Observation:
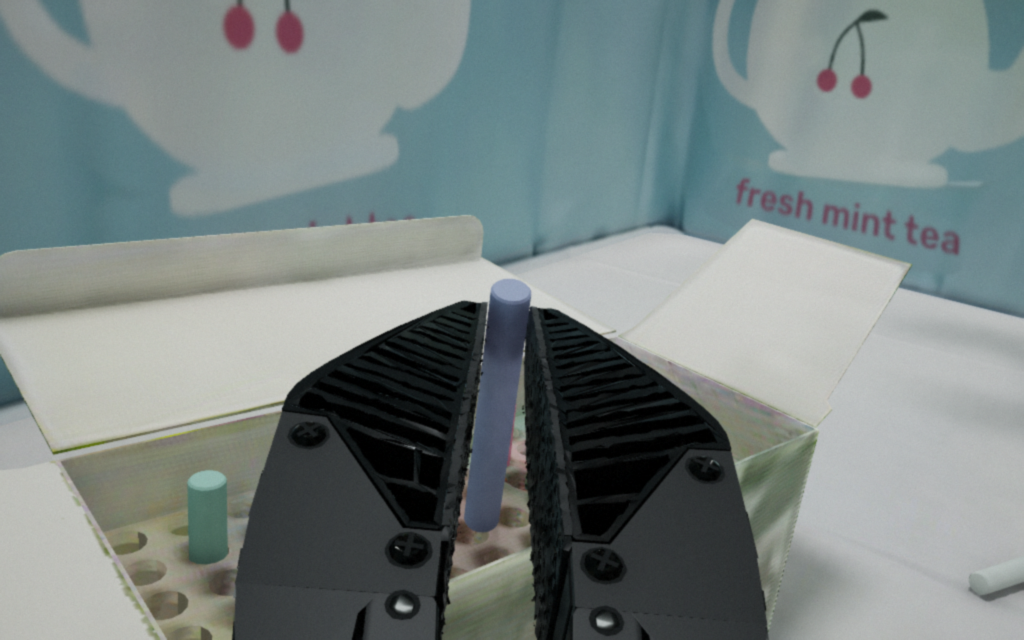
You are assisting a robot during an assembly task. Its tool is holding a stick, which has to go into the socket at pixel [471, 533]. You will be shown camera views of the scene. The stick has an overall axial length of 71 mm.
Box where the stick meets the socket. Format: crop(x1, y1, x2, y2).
crop(360, 360, 560, 560)
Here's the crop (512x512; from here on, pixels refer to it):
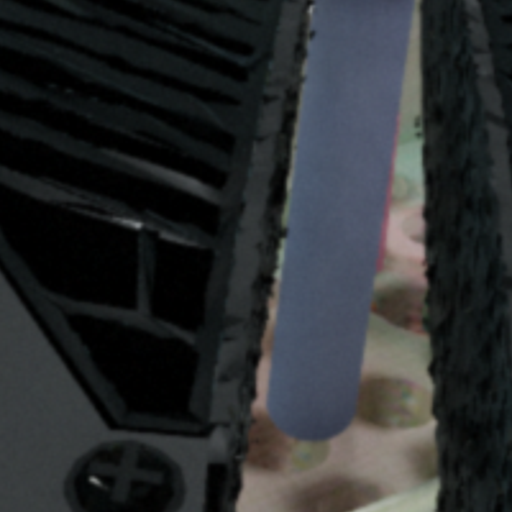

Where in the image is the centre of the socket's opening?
[284, 444]

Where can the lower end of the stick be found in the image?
[311, 404]

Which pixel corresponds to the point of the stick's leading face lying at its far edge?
[314, 368]

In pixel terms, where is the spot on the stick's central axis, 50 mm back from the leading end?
[361, 21]

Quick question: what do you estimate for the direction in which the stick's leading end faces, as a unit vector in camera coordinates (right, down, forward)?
[-0.10, 0.77, 0.63]

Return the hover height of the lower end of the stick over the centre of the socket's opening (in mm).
2.2 mm

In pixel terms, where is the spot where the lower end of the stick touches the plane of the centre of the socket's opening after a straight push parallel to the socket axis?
[308, 424]

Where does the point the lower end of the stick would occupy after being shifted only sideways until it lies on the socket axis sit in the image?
[286, 424]

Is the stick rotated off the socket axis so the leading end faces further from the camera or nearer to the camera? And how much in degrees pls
Further, 19.8°

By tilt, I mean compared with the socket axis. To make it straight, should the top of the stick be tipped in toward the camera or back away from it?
It should be tipped 19.8 degrees back away from the camera.

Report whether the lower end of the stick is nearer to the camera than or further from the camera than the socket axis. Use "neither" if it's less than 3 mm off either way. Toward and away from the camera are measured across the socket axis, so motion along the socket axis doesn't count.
Further
